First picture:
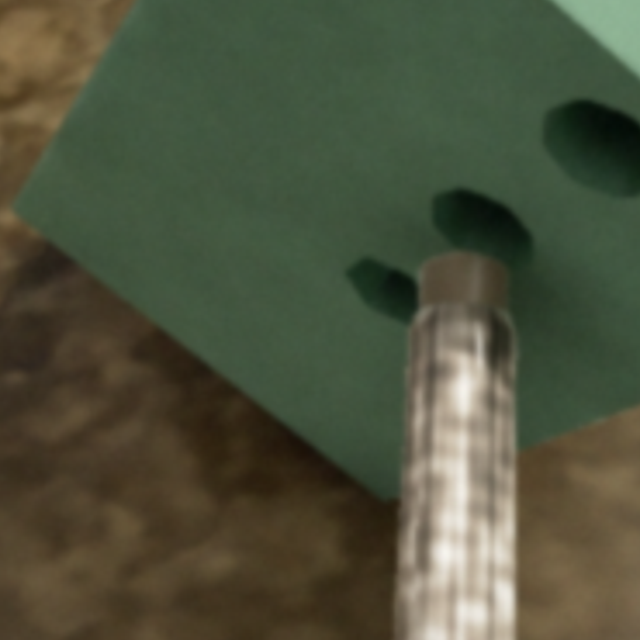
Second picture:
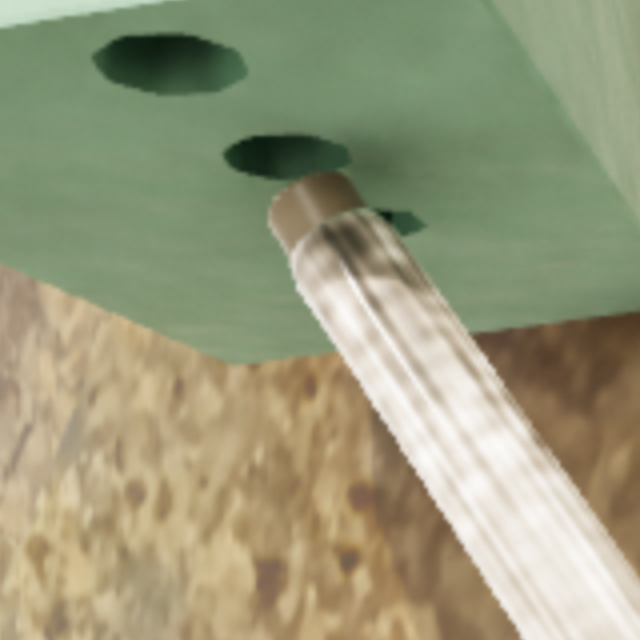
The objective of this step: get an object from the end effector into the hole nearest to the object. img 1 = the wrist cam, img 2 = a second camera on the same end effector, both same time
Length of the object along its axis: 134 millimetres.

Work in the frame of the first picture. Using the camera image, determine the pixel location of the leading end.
(464, 260)
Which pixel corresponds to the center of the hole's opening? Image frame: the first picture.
(482, 230)
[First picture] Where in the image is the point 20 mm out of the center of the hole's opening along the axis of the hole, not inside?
(383, 387)
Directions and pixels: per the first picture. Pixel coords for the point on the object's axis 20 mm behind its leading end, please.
(458, 461)
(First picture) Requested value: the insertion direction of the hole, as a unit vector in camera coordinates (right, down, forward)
[0.48, -0.72, 0.50]
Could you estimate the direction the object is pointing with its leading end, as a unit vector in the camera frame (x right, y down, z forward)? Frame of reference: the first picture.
[0.05, -0.93, 0.36]
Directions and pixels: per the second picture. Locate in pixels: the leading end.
(303, 192)
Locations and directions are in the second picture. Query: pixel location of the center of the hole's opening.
(288, 157)
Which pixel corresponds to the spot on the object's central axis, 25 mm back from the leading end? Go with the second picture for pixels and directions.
(445, 405)
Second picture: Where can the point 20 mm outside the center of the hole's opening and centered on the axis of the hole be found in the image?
(299, 368)
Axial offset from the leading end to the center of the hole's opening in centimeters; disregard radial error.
0.29 cm
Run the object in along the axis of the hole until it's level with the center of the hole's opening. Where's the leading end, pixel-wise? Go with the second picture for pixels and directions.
(301, 163)
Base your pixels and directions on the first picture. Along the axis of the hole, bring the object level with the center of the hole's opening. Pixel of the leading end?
(477, 239)
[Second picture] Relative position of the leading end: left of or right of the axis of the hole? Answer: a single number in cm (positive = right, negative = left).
0.12
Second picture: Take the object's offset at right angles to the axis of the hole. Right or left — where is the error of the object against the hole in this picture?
Right
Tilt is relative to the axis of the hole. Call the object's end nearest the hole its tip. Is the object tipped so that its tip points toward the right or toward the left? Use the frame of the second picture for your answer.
Its tip points toward the left.
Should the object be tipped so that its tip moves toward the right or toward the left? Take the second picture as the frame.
Its tip should move toward the right.
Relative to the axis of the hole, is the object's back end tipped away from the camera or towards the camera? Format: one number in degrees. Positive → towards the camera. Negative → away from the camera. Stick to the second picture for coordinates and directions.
13
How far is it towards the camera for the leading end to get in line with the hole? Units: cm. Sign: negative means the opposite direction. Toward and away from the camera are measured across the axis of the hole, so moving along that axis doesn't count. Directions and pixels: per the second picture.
0.14
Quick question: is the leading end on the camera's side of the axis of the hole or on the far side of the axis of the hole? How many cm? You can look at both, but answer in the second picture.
0.14 cm to the far side
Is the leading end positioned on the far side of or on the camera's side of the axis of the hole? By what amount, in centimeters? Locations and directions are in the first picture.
0.18 cm to the far side
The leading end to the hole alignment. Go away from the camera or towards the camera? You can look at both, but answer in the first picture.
towards
